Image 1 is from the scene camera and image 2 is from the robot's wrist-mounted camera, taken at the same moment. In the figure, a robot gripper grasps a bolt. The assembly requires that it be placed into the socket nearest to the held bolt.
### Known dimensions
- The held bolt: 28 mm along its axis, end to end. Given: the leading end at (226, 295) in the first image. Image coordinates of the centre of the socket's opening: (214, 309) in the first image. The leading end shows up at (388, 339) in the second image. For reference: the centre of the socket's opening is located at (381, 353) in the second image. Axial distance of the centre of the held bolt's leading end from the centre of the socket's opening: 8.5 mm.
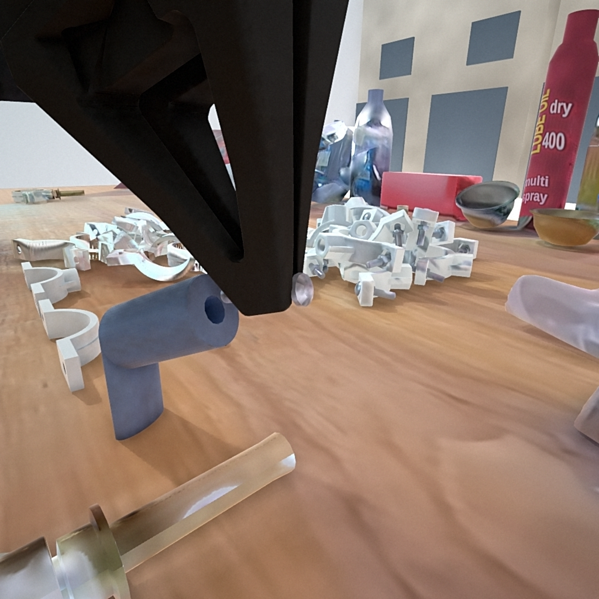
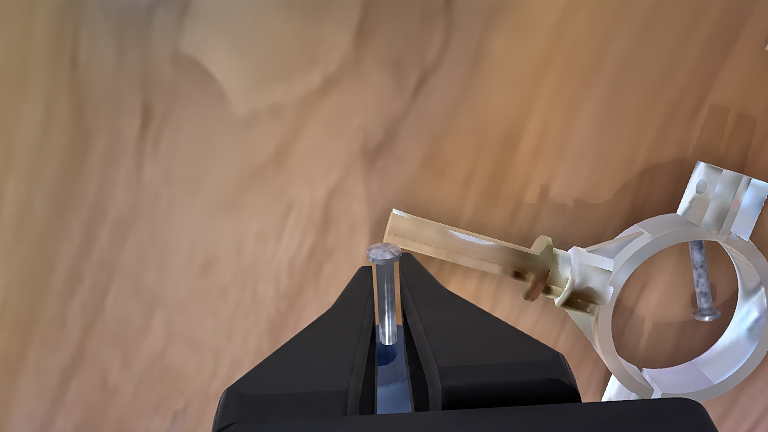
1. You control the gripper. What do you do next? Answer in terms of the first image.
Swing the bolt's back end 10.3° toward the top of the picture and 6.4° away from the viewer, pivoting on its leading end. Move the bolt 3.1 mm toward the bottom of the picture and 3.5 mm away from the viewer. Then push it straight in.
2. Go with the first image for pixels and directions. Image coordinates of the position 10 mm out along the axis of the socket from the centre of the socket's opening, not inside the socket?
(240, 302)
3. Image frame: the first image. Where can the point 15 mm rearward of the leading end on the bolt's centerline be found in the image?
(267, 292)
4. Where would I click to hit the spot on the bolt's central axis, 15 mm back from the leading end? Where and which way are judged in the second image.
(386, 290)
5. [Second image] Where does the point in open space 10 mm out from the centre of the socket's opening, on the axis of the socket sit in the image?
(375, 327)
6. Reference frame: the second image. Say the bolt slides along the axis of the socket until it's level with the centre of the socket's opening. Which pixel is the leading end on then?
(393, 361)
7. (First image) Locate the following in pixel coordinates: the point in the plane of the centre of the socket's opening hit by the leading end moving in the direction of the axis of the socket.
(204, 302)
